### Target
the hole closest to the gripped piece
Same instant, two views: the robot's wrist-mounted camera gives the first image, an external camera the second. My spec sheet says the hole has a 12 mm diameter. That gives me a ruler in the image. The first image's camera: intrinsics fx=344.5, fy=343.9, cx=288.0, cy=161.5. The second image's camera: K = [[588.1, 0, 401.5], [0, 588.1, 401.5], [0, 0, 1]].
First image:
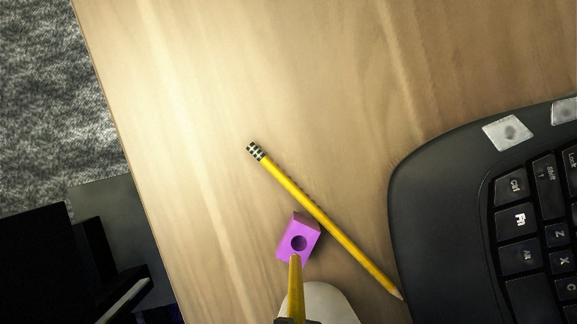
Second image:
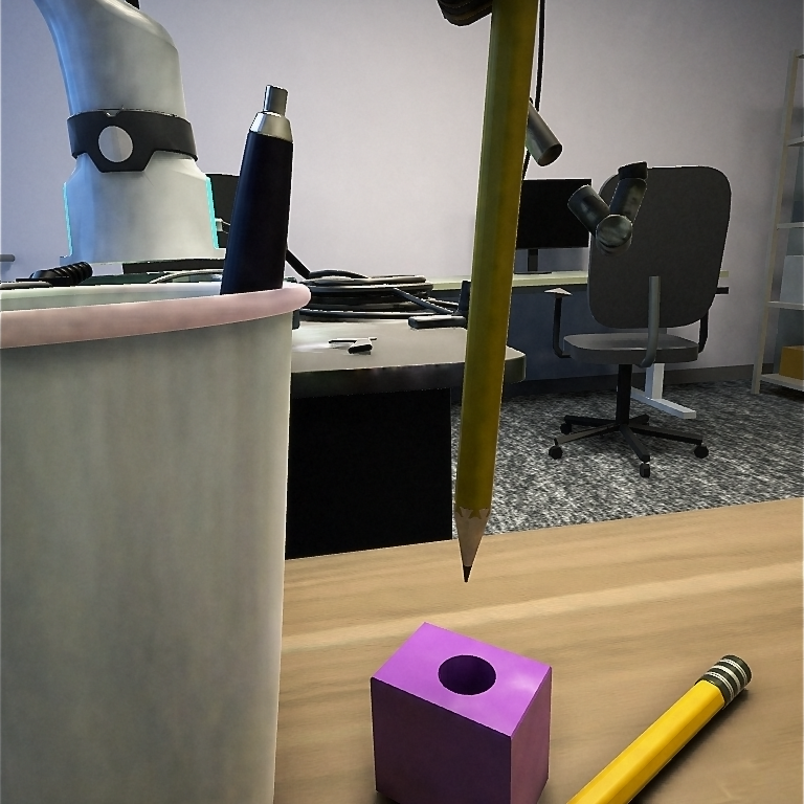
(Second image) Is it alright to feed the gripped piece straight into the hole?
No. Tilt the gripped piece's back end 5° left, pivoting on its leading end. Shift the gripped piece 2.8 mm towards the camera. Then guide it straight in.
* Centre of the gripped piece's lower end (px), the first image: [295, 252]
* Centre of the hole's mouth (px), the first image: [299, 243]
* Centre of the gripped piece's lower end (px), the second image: [465, 581]
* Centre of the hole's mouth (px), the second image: [466, 674]
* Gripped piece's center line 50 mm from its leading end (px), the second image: [486, 337]
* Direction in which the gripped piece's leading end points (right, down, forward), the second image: [-0.05, 0.97, 0.25]
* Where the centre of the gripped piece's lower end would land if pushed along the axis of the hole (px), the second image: [466, 664]
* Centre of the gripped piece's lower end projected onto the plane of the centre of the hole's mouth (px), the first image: [295, 243]
